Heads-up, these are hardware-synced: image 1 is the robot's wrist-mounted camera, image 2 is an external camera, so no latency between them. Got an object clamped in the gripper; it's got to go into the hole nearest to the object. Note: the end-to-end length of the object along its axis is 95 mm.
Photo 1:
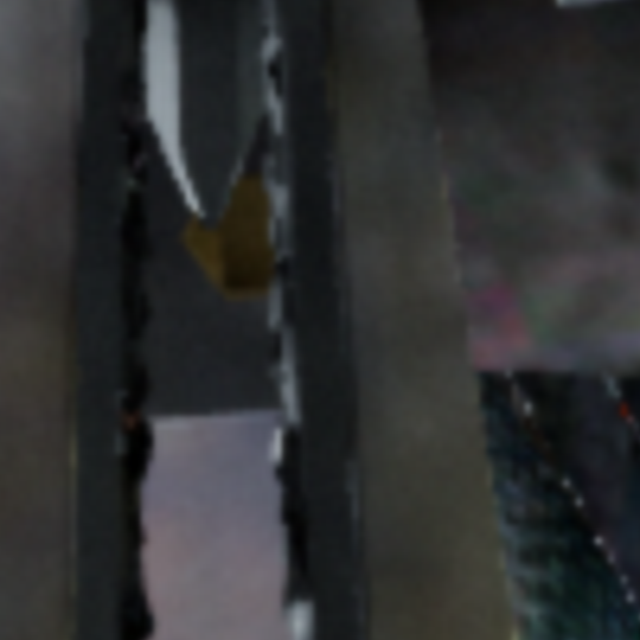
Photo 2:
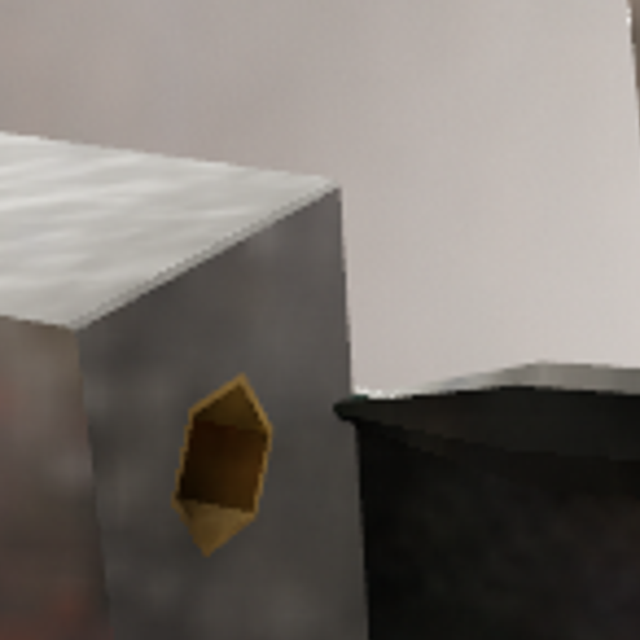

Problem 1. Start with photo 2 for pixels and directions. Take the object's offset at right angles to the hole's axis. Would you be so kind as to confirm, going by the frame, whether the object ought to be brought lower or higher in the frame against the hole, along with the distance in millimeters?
Lower, 5 mm
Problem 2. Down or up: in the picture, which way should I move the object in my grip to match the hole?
down
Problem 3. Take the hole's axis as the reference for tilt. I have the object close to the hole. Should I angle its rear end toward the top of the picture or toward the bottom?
Bottom
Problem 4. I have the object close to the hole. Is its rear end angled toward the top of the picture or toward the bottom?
Top
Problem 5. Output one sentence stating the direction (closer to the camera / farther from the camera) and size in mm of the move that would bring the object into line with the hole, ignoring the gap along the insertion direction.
Move it 2 mm closer to the camera.
